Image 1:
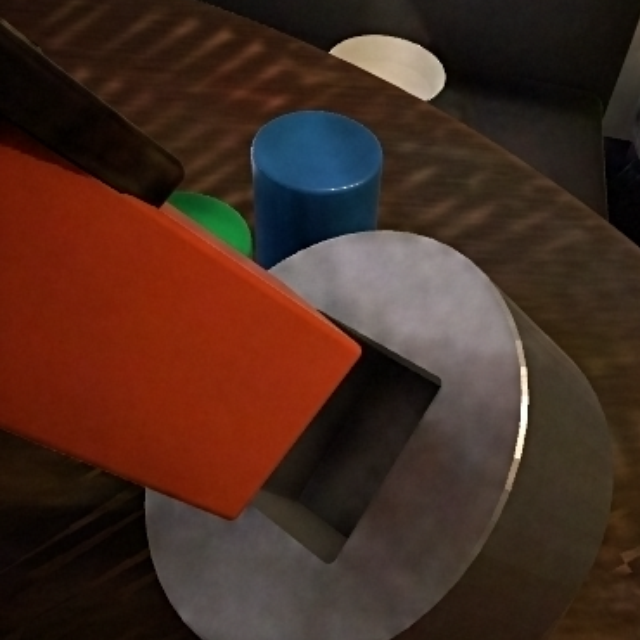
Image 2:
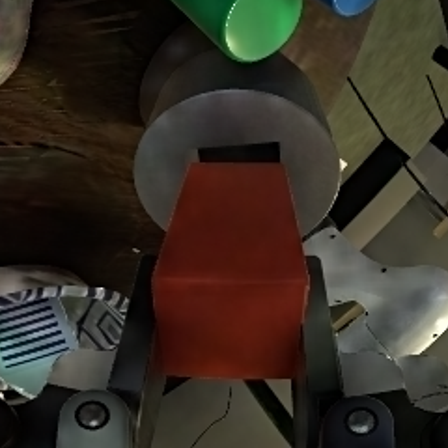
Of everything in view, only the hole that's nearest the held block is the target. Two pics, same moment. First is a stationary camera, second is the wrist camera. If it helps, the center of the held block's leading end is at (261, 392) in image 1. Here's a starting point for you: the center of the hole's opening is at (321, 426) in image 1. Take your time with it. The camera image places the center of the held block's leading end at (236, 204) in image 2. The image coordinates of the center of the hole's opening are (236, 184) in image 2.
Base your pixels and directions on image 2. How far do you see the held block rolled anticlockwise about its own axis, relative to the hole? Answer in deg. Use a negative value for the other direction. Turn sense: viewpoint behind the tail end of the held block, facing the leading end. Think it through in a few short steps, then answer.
Across its leading end, its midline runs from (189, 203) to (283, 204)
Matched to the hole, that would run from (190, 207) to (283, 200)
So it's rolled about 6° clockwise
=> -6

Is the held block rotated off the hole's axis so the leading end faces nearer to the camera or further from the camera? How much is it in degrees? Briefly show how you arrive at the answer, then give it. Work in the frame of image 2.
Leading end at (236, 204)
50 mm back along its center line: (230, 307)
If it were straight, that would be at (230, 337)
The difference has a component of 25.6 px nearer to the camera
At about 2.4 px/mm, that's 25.6 / 2.4 = 10.7 mm
Its tail end leans asin(10.7 / 50) = 12° that way, so its leading end points further from the camera
=> further, 12°

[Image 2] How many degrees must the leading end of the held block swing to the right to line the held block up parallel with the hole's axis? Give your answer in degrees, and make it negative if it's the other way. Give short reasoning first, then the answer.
Leading end at (236, 204)
50 mm back along its center line: (230, 307)
If it were straight, that would be at (230, 337)
The difference has a component of 1.5 px to the left
At about 4.52 px/mm, that's 1.5 / 4.52 = 0.3 mm
Its tail end leans asin(0.3 / 50) = 0° that way
=> 0

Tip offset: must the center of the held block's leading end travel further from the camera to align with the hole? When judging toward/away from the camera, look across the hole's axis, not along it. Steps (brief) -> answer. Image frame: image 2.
Image 2: leading end at (236, 204), hole at (236, 184)
Image 1: leading end at (261, 392), hole at (321, 426)
Let g be the gap along the axis, d the offset away from image 2's camera, and s the offset to the right in image 2
s ≈ 0.1 mm
In image 2 it looks 6.3 mm out along the axis: 0.61 g + 0.79 d = 6.3
In image 1 it looks 10.1 mm out along the axis: 0.65 g - 0.74 d - 0.18 s = 10.1
Solving: g = 13.1 mm, d = -2.2 mm
=> yes

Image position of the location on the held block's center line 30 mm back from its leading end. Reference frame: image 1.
(84, 294)

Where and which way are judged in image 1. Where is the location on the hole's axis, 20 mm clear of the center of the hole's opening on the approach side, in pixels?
(238, 386)

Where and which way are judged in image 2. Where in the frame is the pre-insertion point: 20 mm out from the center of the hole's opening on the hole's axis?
(235, 223)

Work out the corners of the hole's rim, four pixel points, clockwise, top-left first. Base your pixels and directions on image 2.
(182, 149), (281, 141), (285, 215), (197, 221)

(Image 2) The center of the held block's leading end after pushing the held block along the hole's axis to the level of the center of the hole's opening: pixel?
(237, 179)

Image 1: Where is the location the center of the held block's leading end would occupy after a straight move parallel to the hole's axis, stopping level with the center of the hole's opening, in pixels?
(314, 418)
